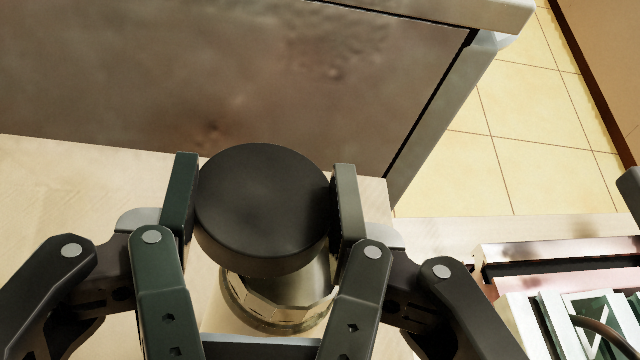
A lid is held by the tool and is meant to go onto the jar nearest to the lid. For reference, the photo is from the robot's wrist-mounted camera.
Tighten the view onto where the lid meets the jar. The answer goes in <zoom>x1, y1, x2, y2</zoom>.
<zoom>100, 10, 450, 360</zoom>
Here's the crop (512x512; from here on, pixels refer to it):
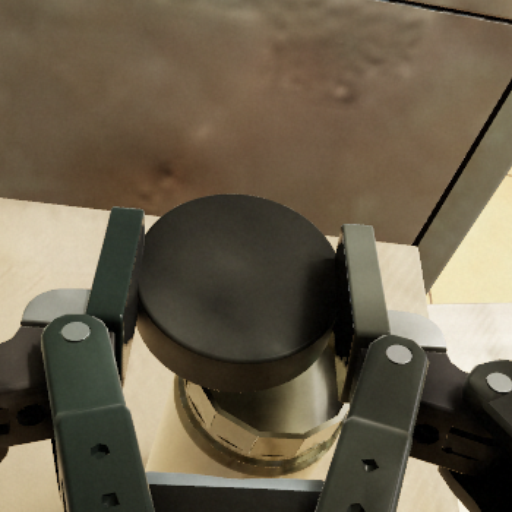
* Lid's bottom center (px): [235, 304]
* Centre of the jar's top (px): [278, 358]
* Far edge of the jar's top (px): [303, 292]
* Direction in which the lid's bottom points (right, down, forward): [-0.18, 0.61, 0.77]
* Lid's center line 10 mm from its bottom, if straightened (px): [243, 281]
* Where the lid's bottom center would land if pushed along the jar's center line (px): [231, 315]
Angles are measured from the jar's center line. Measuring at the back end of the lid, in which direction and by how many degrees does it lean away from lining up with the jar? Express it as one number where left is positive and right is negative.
+5.2°
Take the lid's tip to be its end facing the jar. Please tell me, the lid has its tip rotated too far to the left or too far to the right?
Too far to the right.
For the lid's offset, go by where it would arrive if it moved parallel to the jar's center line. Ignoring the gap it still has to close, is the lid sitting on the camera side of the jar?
No
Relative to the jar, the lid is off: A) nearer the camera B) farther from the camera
B
